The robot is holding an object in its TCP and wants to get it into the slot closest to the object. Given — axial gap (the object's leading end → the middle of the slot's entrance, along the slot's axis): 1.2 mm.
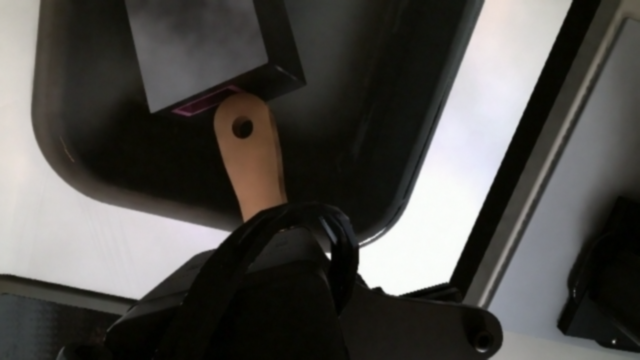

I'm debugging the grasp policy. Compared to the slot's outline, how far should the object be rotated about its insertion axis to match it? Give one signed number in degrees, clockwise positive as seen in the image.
-10°
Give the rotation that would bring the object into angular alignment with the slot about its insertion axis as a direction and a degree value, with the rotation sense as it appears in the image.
anticlockwise 10 deg
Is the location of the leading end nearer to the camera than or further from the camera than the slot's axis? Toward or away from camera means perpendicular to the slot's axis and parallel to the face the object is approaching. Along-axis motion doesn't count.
Nearer
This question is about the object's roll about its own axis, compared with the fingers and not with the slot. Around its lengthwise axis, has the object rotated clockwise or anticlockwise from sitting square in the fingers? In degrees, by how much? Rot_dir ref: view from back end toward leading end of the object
Anticlockwise, 13 degrees
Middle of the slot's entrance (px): x=209, y=101
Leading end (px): x=238, y=96
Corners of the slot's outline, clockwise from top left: x=176, y=109, x=227, y=87, x=240, y=93, x=192, y=113
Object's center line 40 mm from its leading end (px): x=262, y=195
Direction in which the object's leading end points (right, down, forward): [-0.26, -0.96, 0.13]
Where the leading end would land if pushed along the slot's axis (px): x=237, y=93
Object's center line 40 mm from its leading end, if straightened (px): x=263, y=195
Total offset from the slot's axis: 11.5 mm
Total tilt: 1 degree
